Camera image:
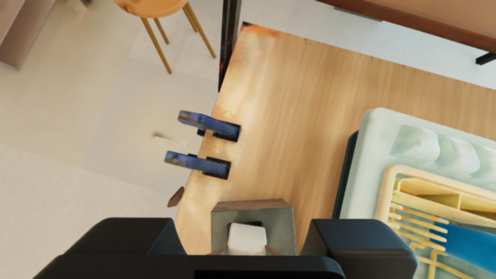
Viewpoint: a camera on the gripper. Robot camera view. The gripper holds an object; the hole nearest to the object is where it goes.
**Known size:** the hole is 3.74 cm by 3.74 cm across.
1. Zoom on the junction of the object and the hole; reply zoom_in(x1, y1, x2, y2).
zoom_in(190, 179, 290, 279)
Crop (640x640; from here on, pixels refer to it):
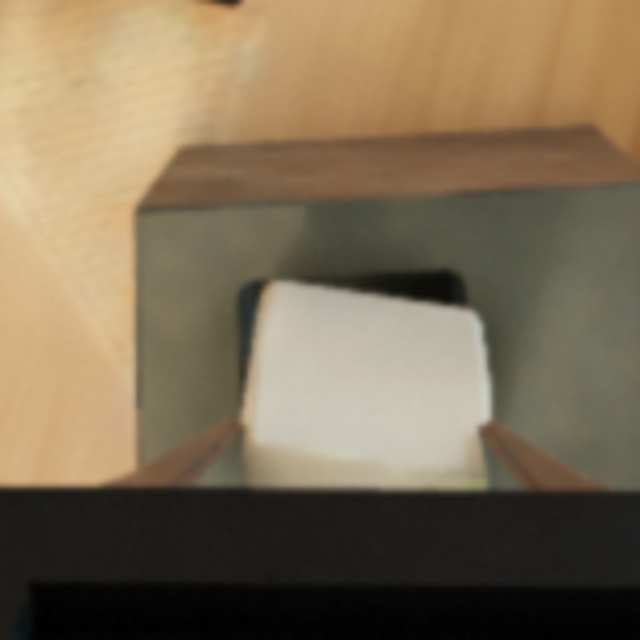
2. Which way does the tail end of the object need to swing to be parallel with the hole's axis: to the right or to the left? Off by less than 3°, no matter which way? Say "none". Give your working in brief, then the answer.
Leading end at [357, 413]
20 mm back along its center line: [356, 465]
If it were straight, that would be at [357, 476]
The difference has a component of 1.7 px to the left
At about 7.13 px/mm, that's 1.7 / 7.13 = 0.2 mm
Its tail end leans asin(0.2 / 20) = 1° that way, so its leading end points to the right
So: none
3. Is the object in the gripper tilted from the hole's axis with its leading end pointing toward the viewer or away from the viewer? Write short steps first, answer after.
If it were straight, the object would be seen about 22° from end-on
It's seen about 18° from end-on
Its tail end leans 22 - 18 = 4° toward the viewer, so its leading end points away from the viewer
So: Away
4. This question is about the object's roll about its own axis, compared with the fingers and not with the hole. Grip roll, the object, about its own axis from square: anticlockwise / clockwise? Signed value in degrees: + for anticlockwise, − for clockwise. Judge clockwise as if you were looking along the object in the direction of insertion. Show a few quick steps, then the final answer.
Across its leading end, its midline runs from [245, 396] to [469, 431]
Square in the fingers, that would run from [243, 413] to [470, 414]
So it's rolled about 8° clockwise
So: -8
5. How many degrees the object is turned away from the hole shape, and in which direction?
11° clockwise
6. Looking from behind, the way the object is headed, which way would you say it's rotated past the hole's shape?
Clockwise.
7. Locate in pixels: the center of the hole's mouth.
[355, 397]
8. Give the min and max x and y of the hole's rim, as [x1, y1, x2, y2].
[236, 268, 478, 530]
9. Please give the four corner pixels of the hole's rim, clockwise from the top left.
[236, 281], [464, 268], [478, 516], [243, 530]
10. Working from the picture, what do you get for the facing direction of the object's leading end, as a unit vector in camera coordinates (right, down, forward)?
[0.00, 0.21, 0.98]
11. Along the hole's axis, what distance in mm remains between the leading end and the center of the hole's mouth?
4.3 mm
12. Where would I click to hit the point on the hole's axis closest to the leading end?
[356, 408]
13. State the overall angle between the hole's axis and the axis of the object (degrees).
4°
